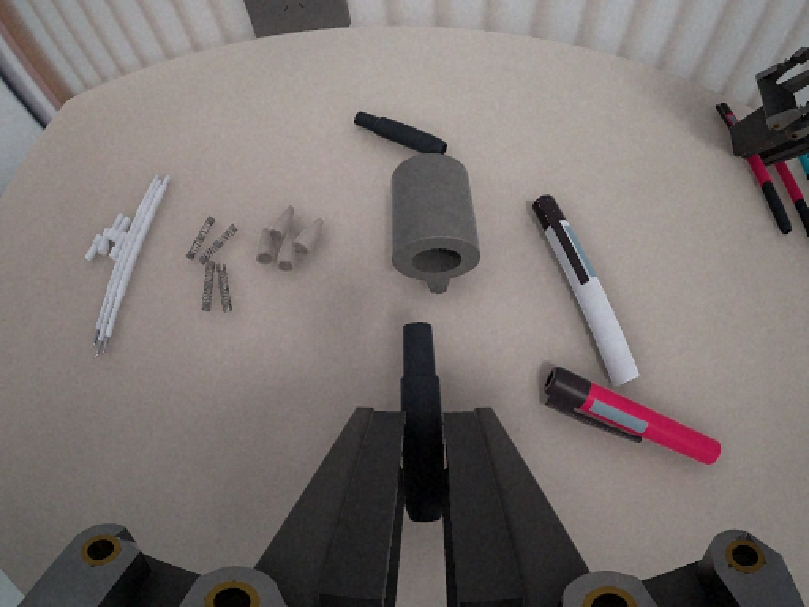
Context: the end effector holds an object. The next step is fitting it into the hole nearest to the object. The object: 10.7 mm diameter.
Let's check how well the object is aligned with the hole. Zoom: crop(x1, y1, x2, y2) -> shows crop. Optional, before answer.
crop(210, 160, 560, 510)
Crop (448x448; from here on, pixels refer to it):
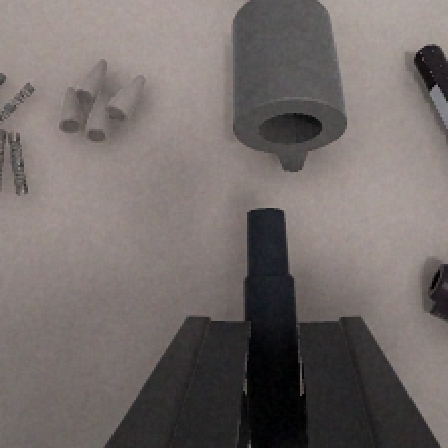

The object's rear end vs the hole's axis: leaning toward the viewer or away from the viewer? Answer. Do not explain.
away

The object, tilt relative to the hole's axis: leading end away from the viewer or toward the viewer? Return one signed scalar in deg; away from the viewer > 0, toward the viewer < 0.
-3

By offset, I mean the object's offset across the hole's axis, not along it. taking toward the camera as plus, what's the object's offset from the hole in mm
+9.4 mm

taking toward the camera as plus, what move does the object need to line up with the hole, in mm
-9.4 mm

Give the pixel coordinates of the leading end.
(265, 213)

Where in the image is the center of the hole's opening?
(290, 129)

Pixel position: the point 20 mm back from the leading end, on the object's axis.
(270, 309)

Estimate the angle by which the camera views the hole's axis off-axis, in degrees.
61

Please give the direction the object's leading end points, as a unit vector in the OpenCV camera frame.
[-0.04, -0.95, 0.32]

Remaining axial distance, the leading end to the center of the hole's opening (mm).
24.5 mm

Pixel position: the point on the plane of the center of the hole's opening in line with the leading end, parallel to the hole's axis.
(261, 111)

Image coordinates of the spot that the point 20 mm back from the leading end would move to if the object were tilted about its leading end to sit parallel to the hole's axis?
(269, 308)
